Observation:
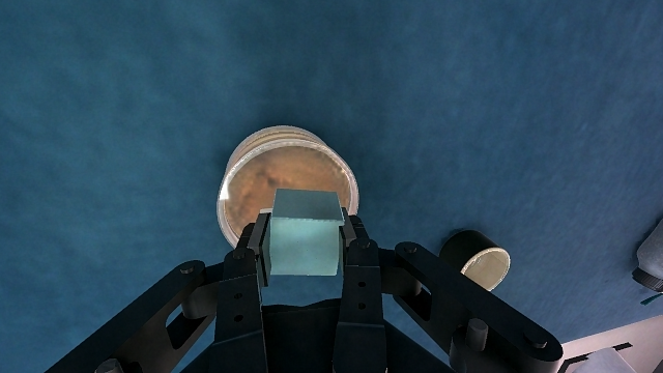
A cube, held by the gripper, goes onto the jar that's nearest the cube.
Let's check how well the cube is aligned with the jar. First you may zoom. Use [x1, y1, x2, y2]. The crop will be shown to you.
[200, 90, 450, 340]
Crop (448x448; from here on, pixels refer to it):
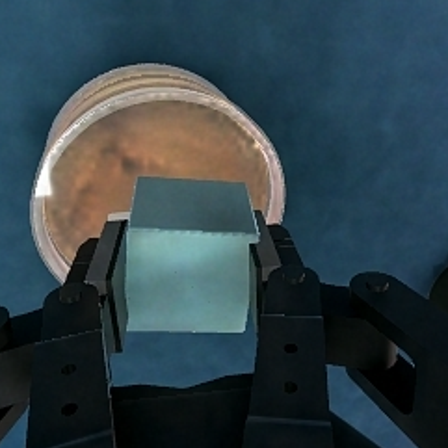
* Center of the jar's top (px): (166, 214)
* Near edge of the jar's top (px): (125, 96)
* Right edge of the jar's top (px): (284, 174)
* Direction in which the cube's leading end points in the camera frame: [-0.10, -0.45, 0.89]
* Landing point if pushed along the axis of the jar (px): (184, 214)
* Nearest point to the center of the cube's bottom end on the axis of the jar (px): (170, 225)

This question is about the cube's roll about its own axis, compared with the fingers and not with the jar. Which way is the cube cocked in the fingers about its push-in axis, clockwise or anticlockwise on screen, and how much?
clockwise, 8°

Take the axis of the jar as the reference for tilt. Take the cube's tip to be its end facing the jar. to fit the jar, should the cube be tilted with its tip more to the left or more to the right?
left

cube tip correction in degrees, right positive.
-10

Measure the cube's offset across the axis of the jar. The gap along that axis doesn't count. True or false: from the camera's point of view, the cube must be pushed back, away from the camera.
False

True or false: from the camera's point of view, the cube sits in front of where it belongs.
False

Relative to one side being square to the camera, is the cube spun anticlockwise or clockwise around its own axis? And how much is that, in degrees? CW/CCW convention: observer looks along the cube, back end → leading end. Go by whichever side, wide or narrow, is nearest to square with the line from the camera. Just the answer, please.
Clockwise, 5°
